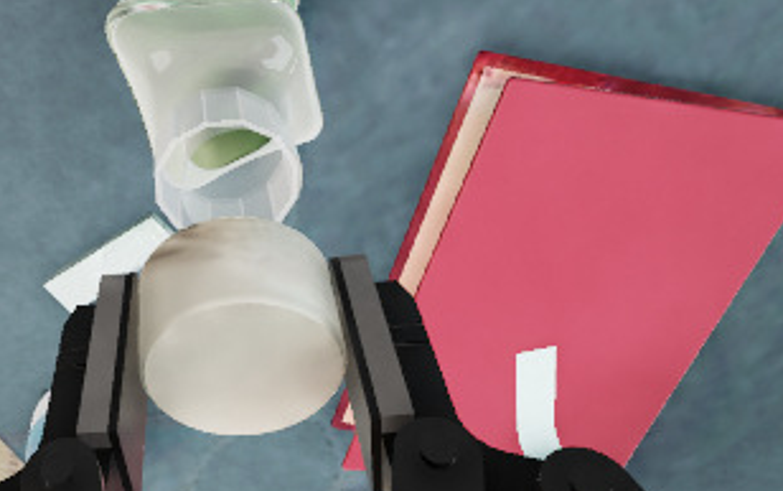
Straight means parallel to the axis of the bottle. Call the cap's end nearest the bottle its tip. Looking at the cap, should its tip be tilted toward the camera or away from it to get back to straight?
away
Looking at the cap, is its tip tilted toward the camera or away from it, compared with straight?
toward
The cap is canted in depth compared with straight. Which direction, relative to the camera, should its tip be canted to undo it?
Away from the camera
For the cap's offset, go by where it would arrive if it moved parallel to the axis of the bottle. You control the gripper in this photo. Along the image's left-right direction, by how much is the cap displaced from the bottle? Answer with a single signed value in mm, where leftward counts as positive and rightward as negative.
+1 mm
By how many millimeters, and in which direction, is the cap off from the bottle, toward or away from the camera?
9 mm away from the camera
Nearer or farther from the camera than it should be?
farther
